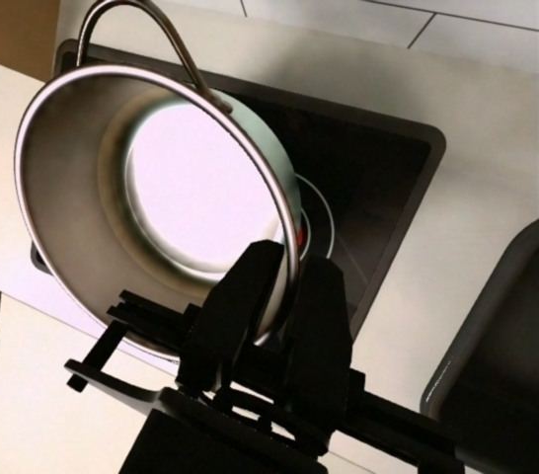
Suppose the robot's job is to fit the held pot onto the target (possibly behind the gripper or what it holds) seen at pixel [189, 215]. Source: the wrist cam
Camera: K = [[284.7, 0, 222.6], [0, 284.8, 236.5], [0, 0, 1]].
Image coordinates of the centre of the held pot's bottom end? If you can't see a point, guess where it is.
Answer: (197, 201)
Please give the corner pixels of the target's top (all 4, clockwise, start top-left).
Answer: (62, 48), (434, 142), (321, 387), (34, 261)
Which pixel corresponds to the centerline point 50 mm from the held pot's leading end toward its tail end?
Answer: (139, 245)
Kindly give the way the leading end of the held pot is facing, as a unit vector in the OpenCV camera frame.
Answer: [0.37, -0.44, 0.82]
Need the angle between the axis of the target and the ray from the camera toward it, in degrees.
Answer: 23°
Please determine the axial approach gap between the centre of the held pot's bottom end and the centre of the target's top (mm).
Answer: 54.5 mm
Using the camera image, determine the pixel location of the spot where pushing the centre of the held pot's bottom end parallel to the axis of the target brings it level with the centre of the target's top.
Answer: (224, 197)
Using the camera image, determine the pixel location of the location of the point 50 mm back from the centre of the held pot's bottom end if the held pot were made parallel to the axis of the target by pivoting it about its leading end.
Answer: (149, 208)
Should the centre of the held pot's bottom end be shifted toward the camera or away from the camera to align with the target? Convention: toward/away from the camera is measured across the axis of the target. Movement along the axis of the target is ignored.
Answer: away
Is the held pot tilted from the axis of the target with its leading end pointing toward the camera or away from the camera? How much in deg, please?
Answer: toward, 11°
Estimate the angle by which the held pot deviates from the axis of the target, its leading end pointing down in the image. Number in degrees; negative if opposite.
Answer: -15
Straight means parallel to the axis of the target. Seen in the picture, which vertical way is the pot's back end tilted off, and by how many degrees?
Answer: Down, 15°
